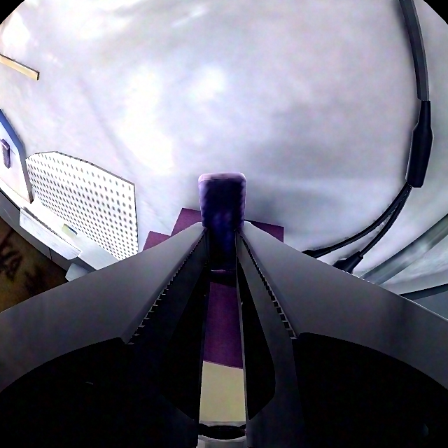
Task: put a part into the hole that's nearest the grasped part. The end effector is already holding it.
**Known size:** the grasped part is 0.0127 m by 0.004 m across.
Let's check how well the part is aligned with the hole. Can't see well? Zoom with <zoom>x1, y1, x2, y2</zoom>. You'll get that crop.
<zoom>150, 150, 310, 310</zoom>
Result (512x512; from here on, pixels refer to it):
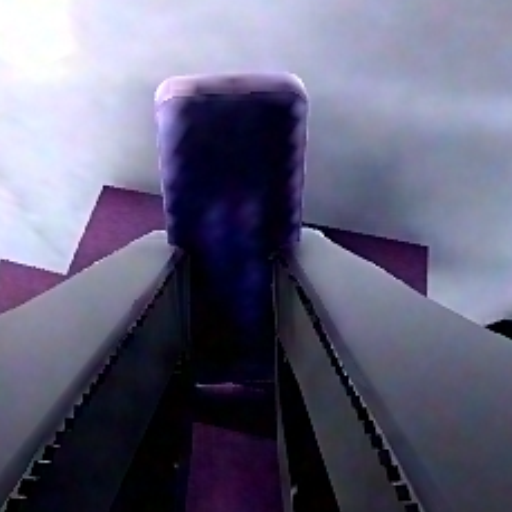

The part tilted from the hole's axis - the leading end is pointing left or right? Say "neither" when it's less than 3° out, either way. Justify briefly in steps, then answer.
Leading end at (236, 372)
30 mm back along its center line: (232, 168)
If it were straight, that would be at (238, 285)
The difference has a component of 6.3 px left
At about 12.04 px/mm, that's 6.3 / 12.04 = 0.5 mm
Its rear end leans asin(0.5 / 30) = 1° that way, so its leading end points right
Answer: neither

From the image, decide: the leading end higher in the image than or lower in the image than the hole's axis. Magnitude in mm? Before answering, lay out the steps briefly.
Leading end at (236, 372), hole at (236, 407)
Gap along the axis ≈ 3.8 mm
Pushed straight in, it lands at (236, 378)
Its miss has a component of 28.6 px up in the image
Scale that way ≈ 7.77 px/mm
Offset = 28.6 / 7.77 = 3.7 mm
Answer: higher, 3.7 mm

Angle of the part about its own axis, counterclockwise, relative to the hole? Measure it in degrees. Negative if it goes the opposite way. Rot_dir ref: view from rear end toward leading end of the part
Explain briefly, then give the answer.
Across its leading end, its midline runs from (184, 374) to (287, 369)
Matched to the hole, that would run from (186, 363) to (287, 381)
So it's rolled about 17° counterclockwise
Answer: 17

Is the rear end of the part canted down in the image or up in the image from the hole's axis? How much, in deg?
up, 24°

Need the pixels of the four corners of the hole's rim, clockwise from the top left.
(185, 372), (298, 397), (288, 442), (174, 416)

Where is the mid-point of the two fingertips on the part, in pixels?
(234, 276)

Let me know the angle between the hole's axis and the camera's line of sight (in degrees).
10°
